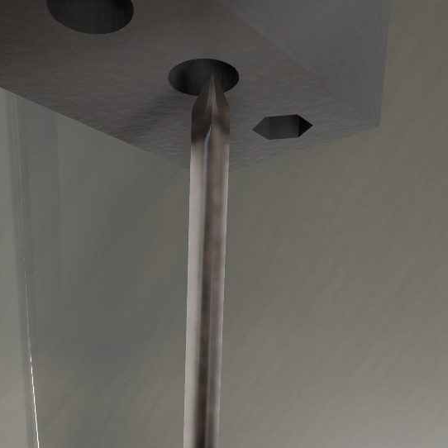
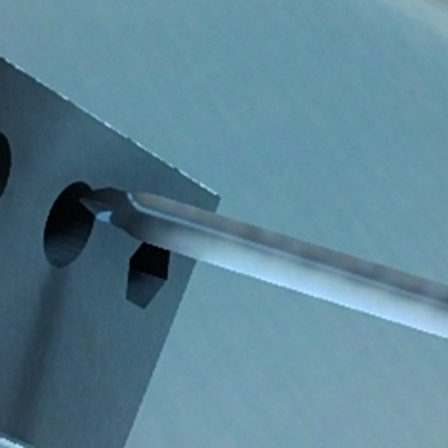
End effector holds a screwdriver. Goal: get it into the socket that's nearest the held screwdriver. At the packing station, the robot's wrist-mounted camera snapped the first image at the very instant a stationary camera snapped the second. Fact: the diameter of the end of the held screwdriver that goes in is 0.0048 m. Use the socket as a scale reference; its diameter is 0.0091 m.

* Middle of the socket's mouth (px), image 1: (203, 78)
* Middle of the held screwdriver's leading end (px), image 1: (212, 76)
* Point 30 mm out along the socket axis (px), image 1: (196, 324)
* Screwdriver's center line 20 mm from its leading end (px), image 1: (207, 250)
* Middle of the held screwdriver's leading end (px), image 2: (82, 197)
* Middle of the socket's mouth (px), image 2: (69, 224)
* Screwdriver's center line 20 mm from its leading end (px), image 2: (248, 249)
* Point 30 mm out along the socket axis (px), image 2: (320, 308)
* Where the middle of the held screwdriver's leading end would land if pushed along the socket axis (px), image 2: (72, 194)
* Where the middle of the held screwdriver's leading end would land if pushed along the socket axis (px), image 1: (212, 65)

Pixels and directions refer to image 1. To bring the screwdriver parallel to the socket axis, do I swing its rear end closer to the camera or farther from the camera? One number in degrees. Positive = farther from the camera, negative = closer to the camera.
1

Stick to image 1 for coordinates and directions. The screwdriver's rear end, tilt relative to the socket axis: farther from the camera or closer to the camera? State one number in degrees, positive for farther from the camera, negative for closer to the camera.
-1

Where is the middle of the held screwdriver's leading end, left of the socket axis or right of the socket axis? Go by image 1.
Right

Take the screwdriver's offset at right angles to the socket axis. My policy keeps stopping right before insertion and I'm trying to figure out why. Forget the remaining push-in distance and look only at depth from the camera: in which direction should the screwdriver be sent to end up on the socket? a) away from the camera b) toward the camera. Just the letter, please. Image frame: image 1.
a
